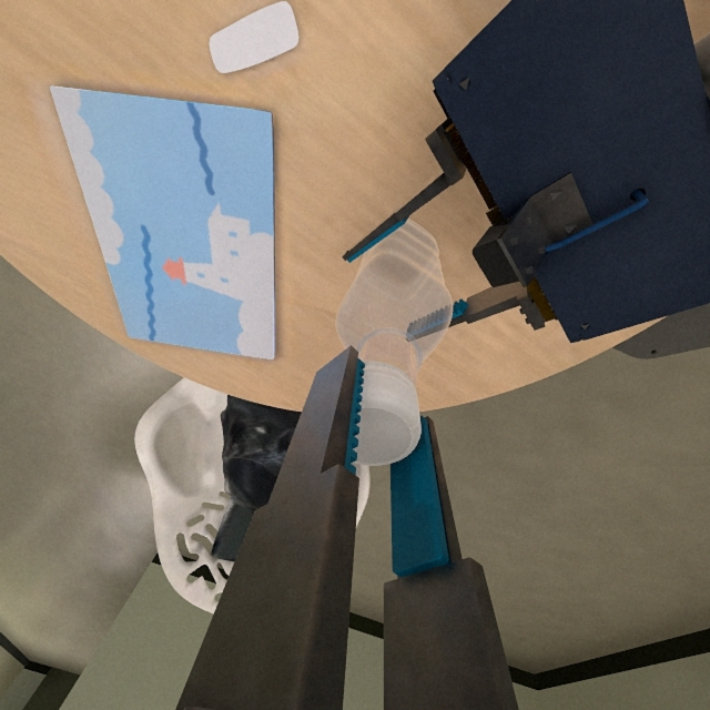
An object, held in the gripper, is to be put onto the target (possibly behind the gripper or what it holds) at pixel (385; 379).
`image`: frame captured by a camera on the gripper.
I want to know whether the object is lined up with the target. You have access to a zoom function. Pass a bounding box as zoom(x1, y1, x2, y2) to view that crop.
zoom(280, 270, 480, 470)
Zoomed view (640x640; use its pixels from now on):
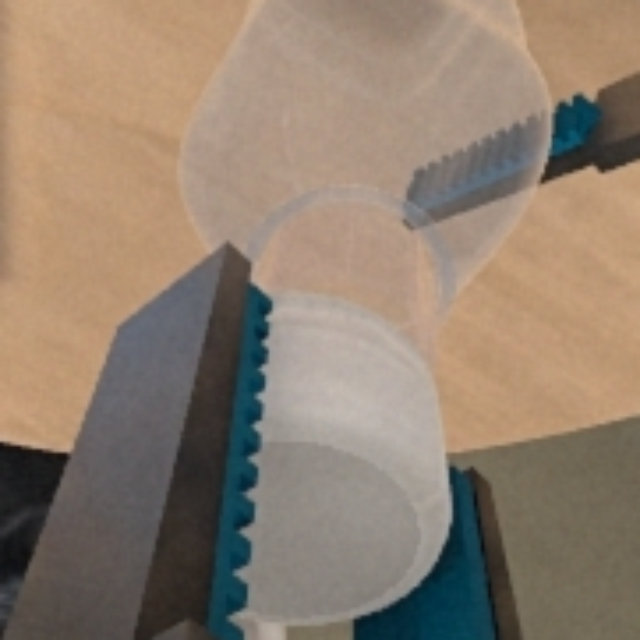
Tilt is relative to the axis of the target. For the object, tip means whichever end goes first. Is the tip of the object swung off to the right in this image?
No.
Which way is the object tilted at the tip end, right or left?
Left
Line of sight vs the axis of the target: 38 degrees
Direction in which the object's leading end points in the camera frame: [0.07, -0.56, 0.83]
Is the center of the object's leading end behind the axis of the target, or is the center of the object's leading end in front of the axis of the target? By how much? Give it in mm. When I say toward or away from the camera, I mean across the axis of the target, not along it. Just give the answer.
In front, 7.0 mm
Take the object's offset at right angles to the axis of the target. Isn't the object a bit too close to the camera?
Yes
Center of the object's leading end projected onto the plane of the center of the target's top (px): [308, 305]
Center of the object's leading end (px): [295, 393]
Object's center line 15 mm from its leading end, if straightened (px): [281, 483]
